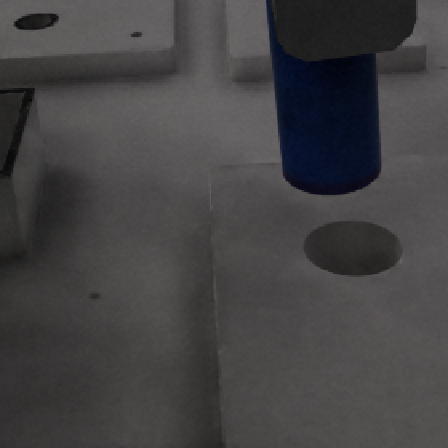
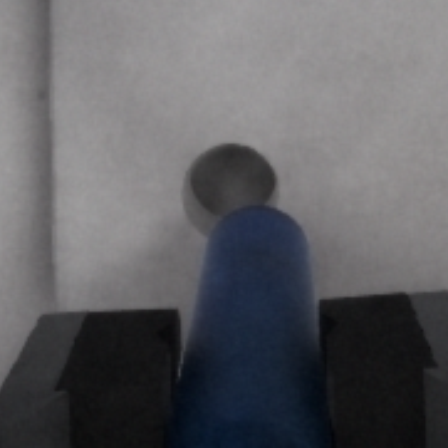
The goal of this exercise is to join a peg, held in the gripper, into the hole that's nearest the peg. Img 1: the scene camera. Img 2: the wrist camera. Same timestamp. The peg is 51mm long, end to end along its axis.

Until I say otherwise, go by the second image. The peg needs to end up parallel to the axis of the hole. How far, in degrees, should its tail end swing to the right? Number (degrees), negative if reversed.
-1
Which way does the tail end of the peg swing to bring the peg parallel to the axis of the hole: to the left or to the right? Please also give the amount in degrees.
left, 1°
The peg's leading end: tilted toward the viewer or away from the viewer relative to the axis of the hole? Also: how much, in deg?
toward, 4°
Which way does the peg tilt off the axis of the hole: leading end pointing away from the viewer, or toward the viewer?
toward
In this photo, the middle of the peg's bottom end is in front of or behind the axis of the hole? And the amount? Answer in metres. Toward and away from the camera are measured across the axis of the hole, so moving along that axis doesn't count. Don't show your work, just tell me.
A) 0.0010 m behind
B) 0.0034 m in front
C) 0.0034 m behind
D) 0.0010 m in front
C
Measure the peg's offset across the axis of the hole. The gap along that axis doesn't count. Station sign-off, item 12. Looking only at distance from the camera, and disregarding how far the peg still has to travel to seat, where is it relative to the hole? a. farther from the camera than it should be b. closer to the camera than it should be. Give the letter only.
a
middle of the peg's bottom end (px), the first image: (331, 170)
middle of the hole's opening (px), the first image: (352, 246)
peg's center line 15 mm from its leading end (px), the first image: (325, 88)
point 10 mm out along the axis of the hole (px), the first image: (353, 198)
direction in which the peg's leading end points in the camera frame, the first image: [0.14, 0.86, 0.50]
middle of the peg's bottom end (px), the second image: (257, 256)
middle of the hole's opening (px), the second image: (230, 193)
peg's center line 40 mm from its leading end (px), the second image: (251, 430)
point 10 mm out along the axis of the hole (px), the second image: (226, 210)
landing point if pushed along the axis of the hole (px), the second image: (260, 217)
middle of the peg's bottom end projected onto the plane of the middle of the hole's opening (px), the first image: (331, 265)
